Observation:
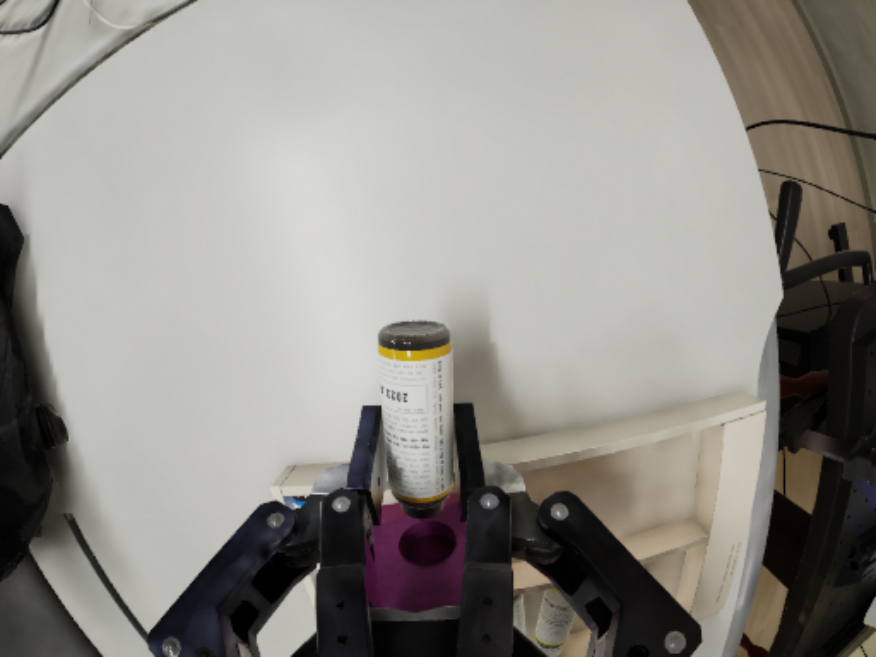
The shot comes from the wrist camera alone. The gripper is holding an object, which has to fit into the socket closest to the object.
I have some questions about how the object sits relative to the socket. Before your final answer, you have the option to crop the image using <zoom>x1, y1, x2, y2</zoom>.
<zoom>230, 300, 560, 630</zoom>
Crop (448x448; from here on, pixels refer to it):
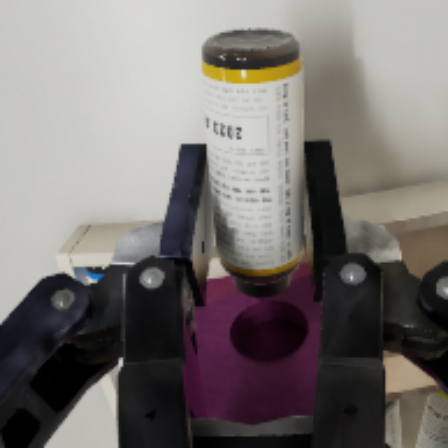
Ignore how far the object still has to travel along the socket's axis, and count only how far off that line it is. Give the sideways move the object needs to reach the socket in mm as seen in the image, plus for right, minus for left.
-2.2 mm
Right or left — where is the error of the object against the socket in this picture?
Right
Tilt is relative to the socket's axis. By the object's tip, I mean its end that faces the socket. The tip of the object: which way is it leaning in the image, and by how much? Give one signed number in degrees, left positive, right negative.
9°
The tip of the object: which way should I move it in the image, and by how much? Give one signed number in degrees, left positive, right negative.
-9°
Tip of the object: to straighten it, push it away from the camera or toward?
Away
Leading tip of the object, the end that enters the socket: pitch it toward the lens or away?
Away
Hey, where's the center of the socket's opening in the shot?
[268, 329]
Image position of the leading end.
[262, 279]
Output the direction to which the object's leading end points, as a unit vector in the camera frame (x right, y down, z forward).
[0.02, 0.97, 0.25]
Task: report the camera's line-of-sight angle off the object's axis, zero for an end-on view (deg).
50°
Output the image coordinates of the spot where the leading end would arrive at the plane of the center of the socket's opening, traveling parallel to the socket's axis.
[275, 328]
